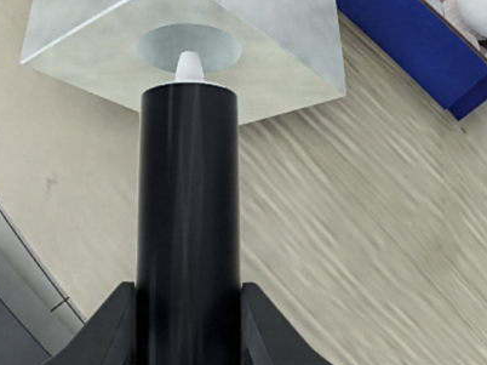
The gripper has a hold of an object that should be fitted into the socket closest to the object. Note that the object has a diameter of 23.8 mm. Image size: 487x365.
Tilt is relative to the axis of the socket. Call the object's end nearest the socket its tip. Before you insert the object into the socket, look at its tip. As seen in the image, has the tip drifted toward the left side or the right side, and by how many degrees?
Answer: The left side, 2 degrees
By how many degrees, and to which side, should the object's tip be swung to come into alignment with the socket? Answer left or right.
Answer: 2 degrees, right
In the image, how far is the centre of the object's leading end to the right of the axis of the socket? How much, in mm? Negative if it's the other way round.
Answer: 0.1
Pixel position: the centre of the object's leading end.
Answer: [189, 54]
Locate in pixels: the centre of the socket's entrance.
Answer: [189, 51]
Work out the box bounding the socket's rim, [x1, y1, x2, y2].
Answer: [137, 23, 241, 74]
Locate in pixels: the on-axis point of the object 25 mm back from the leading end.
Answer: [188, 151]
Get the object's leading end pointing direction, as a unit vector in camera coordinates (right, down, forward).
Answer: [0.00, -0.95, 0.32]
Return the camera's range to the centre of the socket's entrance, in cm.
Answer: 12.5 cm
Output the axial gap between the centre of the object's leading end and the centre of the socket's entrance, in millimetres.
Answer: 1.2
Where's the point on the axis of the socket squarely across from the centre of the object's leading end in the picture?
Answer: [189, 55]
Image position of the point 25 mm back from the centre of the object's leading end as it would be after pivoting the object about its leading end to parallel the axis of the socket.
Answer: [186, 149]
